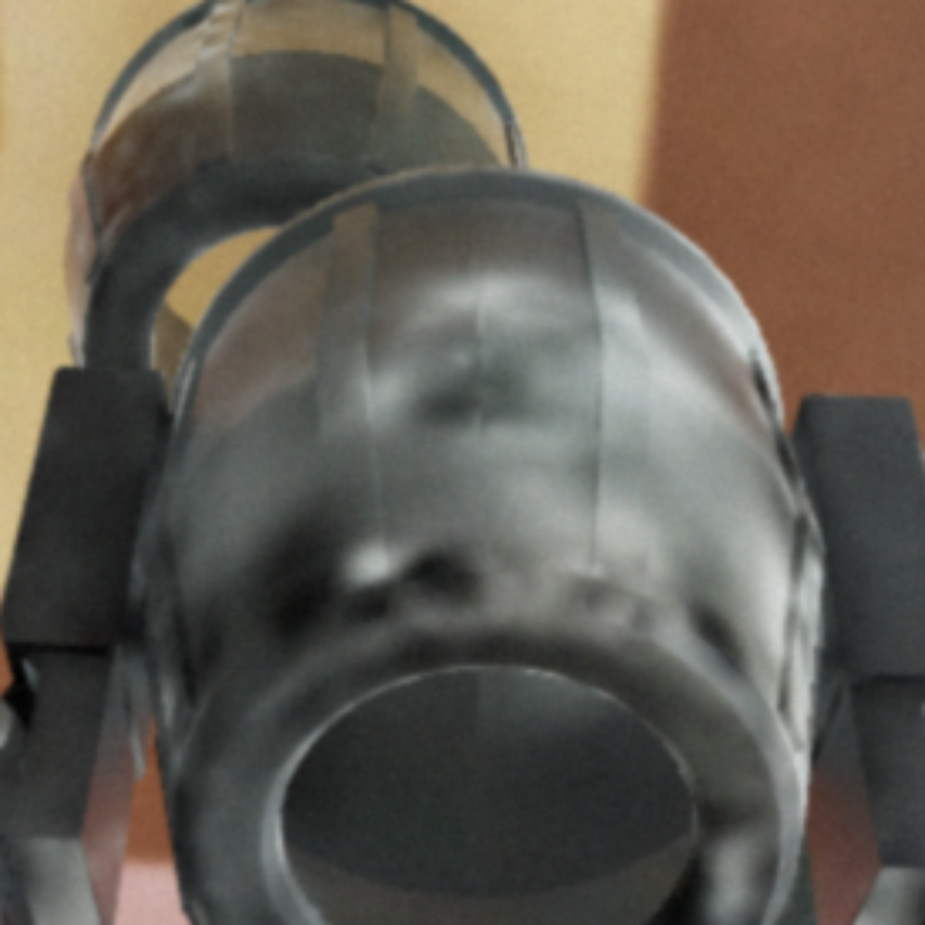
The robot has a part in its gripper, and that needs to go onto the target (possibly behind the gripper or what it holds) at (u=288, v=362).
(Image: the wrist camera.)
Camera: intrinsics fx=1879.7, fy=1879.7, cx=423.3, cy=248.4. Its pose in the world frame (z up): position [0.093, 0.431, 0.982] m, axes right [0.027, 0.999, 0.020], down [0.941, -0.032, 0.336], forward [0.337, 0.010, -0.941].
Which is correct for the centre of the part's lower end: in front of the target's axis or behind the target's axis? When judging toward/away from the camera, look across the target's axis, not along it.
behind
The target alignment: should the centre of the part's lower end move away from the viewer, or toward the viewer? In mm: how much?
toward, 1.3 mm
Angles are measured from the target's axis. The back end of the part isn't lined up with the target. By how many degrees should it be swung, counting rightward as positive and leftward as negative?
+2°
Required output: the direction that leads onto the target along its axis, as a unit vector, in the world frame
[0.00, 0.00, -1.00]
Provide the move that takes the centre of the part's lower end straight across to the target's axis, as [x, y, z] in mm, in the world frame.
[-1.9, -14.9, 0.0]
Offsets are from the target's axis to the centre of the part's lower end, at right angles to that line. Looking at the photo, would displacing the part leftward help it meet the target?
Yes
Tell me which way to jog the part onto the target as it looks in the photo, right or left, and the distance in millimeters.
Left, 14.9 millimeters
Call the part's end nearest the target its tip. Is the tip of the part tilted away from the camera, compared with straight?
No
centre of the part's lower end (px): (474, 447)
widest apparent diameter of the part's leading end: 608 px
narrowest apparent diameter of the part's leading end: 534 px
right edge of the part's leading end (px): (779, 452)
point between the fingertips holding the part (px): (479, 499)
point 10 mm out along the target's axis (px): (282, 413)
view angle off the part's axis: 29°
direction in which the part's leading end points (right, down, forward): [0.01, -0.38, 0.92]
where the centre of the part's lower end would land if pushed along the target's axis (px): (467, 378)
